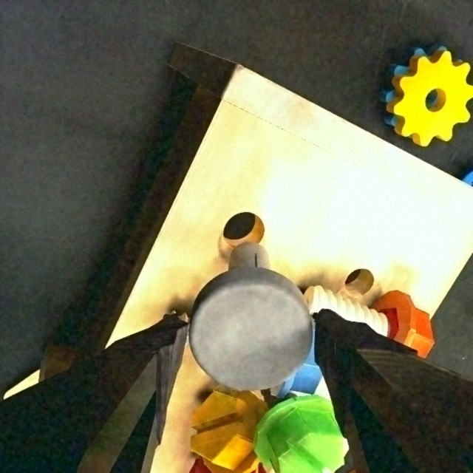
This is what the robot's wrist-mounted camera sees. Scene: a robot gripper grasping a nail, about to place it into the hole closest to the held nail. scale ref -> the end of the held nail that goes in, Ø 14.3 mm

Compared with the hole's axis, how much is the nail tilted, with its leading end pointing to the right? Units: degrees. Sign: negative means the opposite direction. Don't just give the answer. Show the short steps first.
Leading end at (249, 260)
50 mm back along its center line: (250, 330)
If it were straight, that would be at (299, 336)
The difference has a component of 47.6 px to the left
At about 3.59 px/mm, that's 47.6 / 3.59 = 13.3 mm
Its tail end leans asin(13.3 / 50) = 15° that way, so its leading end points to the right
=> 15

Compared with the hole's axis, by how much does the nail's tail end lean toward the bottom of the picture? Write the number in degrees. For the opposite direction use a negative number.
-3

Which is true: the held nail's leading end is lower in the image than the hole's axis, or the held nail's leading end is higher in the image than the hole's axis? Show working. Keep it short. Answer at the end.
Leading end at (249, 260), hole at (244, 232)
Gap along the axis ≈ 9.7 mm
Pushed straight in, it lands at (242, 249)
Its miss has a component of 16.9 px toward the bottom of the picture
Scale that way ≈ 2.53 px/mm
Offset = 16.9 / 2.53 = 6.7 mm
=> lower
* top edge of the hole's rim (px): (244, 212)
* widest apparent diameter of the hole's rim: 42 px
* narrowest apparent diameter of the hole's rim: 38 px
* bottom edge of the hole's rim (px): (243, 251)
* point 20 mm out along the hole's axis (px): (259, 254)
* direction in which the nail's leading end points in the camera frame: [0.02, -0.33, 0.94]
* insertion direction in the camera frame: [-0.25, -0.37, 0.89]
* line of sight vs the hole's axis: 27 deg
